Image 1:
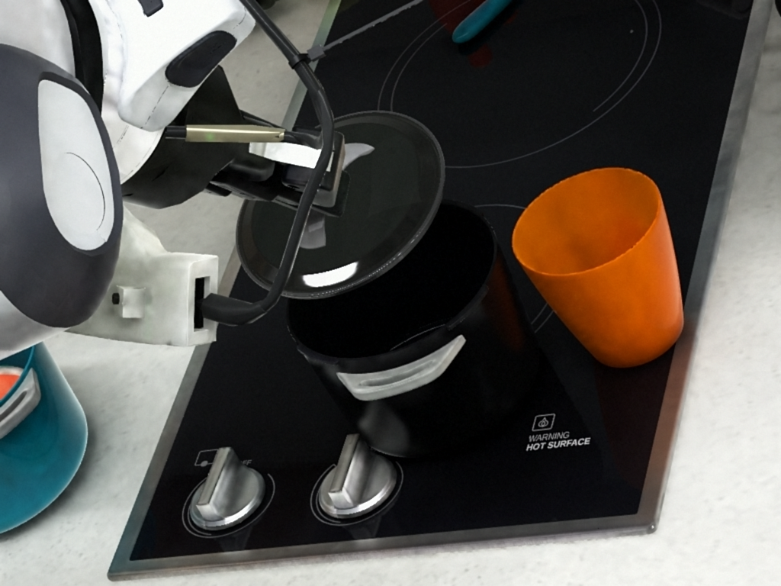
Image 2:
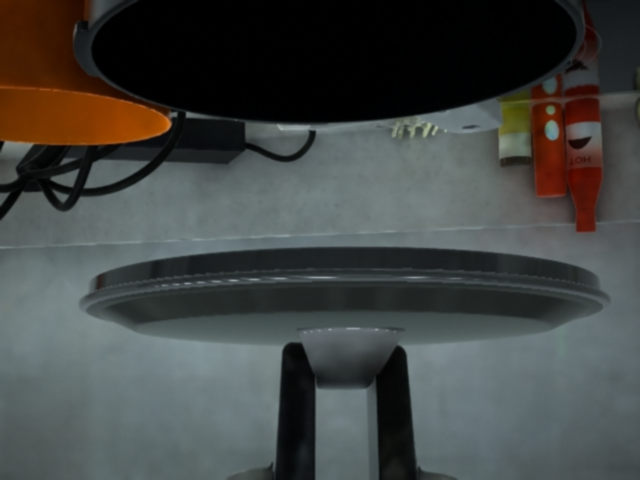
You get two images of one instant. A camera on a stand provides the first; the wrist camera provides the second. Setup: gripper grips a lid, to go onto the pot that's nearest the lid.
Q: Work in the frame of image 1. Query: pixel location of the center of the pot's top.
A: (390, 278)

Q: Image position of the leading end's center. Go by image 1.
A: (342, 207)

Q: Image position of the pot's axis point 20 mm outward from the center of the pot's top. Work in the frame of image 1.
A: (375, 249)

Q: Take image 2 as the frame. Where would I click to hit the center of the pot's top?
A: (332, 70)

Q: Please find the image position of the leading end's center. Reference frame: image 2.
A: (341, 296)

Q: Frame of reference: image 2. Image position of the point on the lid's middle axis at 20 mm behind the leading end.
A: (341, 385)

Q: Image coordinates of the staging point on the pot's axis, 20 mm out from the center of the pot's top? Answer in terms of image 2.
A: (334, 152)

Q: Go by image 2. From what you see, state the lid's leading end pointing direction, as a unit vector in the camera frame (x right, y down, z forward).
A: [0.00, -0.98, 0.22]

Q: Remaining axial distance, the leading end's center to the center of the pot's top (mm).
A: 55 mm

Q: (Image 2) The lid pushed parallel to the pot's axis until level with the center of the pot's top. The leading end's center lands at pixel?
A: (334, 62)

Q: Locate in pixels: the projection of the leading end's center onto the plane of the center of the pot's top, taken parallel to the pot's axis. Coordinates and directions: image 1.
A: (384, 287)

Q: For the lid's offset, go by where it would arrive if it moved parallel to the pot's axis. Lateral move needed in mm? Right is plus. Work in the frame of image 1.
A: 5 mm

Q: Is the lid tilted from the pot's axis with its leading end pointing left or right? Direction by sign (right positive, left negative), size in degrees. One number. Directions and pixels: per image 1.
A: 6

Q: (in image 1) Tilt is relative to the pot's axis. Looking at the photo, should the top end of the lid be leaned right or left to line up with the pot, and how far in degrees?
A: Right, 6°

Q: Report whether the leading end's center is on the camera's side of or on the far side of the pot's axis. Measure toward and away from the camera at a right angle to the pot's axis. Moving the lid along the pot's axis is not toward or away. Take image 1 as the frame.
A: camera's side

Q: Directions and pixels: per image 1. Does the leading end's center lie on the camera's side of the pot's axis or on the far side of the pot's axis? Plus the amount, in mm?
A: camera's side, 4 mm

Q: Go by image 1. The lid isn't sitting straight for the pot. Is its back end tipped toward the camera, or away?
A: Toward

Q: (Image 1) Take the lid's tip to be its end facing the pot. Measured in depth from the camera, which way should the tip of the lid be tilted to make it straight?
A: Toward the camera

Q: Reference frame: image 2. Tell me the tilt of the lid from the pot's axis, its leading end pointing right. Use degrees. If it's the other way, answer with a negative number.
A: 1

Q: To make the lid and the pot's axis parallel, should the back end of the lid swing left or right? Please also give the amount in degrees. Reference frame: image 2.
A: right, 1 degree
